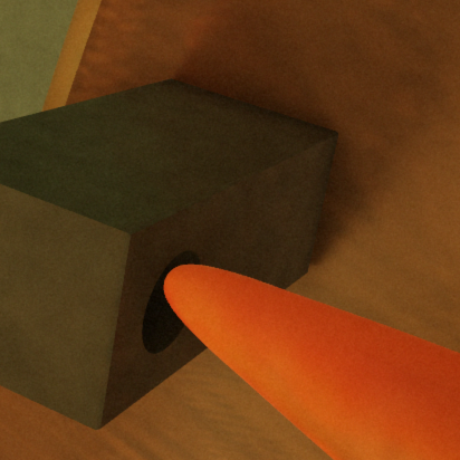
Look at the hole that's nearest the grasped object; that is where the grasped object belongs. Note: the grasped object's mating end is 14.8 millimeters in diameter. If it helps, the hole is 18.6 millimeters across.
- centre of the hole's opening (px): (172, 302)
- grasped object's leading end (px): (168, 276)
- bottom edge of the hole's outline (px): (151, 353)
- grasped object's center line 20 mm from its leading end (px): (280, 342)
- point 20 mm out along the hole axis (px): (276, 344)
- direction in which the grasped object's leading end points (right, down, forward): [-0.83, -0.45, 0.33]
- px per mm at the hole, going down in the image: 5.9
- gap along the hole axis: 7.1 mm
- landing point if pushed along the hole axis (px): (127, 260)

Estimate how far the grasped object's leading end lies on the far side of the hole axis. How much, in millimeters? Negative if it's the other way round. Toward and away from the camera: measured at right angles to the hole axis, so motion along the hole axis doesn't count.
-21.6

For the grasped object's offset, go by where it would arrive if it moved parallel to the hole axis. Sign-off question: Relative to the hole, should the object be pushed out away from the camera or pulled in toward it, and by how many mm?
Out away from the camera, 21.6 mm
